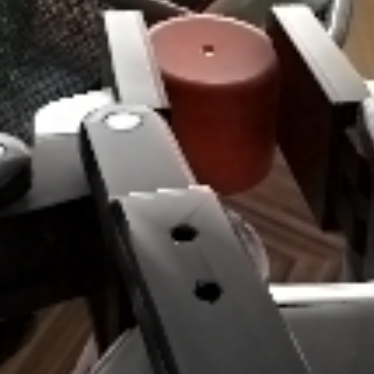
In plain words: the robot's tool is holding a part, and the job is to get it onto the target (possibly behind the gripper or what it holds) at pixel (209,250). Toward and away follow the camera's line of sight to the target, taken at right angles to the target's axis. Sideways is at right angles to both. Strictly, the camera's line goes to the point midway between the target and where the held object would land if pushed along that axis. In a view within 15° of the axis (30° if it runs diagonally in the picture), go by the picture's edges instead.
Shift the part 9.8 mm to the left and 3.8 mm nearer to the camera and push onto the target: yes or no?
No. That move goes the wrong way. Swing the part's top 17.5° to the right and 5.3° nearer to the camera, pivoting on its leading end. Shift the part 9.8 mm to the right and 3.8 mm nearer to the camera. Then slide it straight on.
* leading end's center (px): [201, 150]
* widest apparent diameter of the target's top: 128 px
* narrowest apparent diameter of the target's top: 95 px
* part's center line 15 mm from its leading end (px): [206, 81]
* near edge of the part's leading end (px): [174, 192]
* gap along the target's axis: 18.7 mm
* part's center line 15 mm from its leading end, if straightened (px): [228, 95]
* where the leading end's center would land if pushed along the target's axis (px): [170, 210]
